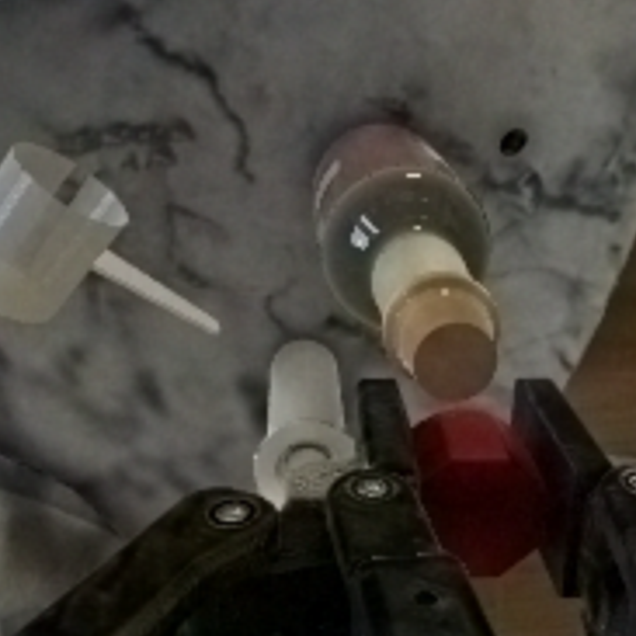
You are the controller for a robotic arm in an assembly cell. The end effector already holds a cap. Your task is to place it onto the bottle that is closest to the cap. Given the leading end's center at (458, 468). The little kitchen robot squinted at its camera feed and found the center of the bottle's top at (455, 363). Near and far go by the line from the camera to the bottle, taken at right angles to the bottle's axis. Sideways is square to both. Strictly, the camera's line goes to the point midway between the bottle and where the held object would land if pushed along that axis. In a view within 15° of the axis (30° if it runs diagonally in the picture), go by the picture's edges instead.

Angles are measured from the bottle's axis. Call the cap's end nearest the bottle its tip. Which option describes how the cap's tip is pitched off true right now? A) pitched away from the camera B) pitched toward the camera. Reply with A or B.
B

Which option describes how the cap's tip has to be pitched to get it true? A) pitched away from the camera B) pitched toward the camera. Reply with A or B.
A

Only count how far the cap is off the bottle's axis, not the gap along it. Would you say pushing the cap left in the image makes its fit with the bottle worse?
Yes

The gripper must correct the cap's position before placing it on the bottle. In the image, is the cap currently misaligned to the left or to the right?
To the left

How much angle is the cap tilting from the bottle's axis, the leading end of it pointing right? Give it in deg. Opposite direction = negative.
1.7

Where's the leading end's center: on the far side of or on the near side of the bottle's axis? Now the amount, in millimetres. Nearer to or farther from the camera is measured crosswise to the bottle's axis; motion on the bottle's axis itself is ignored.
Far side, 3.2 mm

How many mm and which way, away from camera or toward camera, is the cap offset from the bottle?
3.2 mm away from the camera.
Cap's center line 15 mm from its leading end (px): (475, 522)
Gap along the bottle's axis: 34.4 mm
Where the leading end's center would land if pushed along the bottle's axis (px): (430, 388)
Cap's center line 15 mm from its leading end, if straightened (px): (475, 515)
